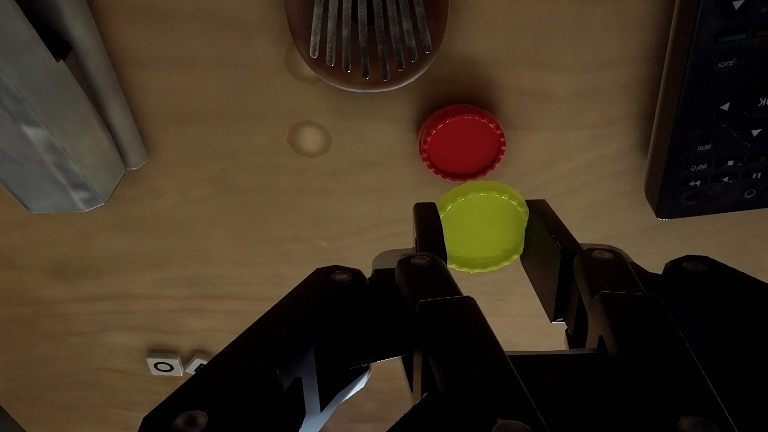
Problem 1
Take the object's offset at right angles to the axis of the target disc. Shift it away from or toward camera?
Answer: Away

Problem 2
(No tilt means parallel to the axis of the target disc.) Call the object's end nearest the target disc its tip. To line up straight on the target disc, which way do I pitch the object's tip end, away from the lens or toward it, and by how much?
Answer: Toward the lens, 6°

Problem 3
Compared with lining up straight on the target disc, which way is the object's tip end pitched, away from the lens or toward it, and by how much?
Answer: Away from the lens, 6°

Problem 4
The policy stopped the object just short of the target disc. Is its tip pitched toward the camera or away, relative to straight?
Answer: Its tip is pitched away from the camera.

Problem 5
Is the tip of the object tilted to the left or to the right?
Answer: The tip is tilted to the left.

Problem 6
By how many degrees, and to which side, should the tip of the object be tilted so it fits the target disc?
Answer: 2° to the right

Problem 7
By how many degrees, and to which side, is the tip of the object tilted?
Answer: 2° to the left
